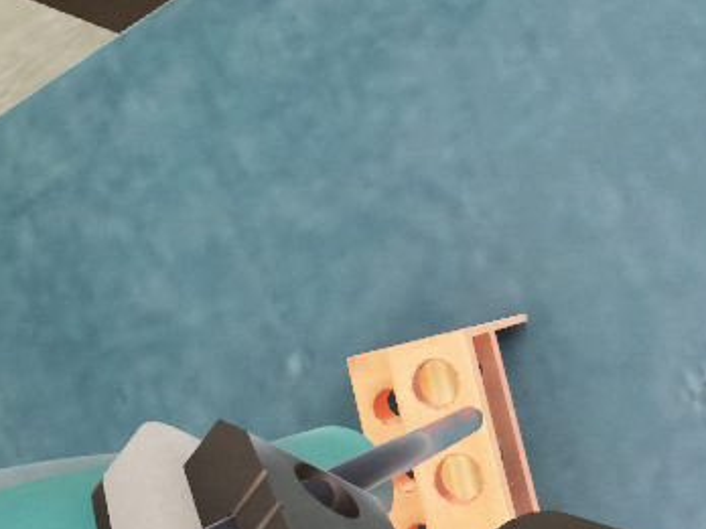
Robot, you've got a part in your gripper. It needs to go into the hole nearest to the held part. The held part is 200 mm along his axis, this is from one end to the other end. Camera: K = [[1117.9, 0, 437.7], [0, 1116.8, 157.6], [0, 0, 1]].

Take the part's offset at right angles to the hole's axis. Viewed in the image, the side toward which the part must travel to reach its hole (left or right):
Left
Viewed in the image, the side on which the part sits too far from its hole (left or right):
Right
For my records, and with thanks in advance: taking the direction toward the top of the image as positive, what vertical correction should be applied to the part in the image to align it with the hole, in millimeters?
+2.5 mm
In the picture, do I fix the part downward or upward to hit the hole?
Fix it upward in the picture.
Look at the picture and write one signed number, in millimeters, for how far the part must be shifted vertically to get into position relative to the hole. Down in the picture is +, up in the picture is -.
-2.5 mm
